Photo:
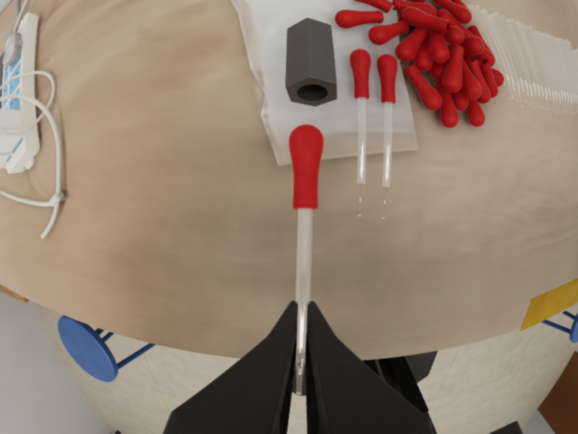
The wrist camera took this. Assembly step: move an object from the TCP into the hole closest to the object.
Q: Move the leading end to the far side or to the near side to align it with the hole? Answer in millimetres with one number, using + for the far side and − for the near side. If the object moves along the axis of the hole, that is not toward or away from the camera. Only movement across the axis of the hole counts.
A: 9.5
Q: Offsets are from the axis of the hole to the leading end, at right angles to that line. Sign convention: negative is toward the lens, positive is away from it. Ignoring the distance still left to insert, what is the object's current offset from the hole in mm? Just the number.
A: -9.5
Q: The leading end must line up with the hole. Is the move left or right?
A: Right
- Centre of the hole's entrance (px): (312, 93)
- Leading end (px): (306, 125)
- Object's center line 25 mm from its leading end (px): (305, 179)
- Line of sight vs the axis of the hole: 57°
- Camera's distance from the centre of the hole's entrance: 13.5 cm
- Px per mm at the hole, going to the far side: 1.0
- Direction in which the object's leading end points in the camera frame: [0.03, -1.00, 0.09]
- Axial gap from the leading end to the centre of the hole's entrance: 24.1 mm
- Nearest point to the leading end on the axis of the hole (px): (313, 134)
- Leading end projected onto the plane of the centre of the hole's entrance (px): (306, 82)
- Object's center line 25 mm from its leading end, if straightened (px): (306, 179)
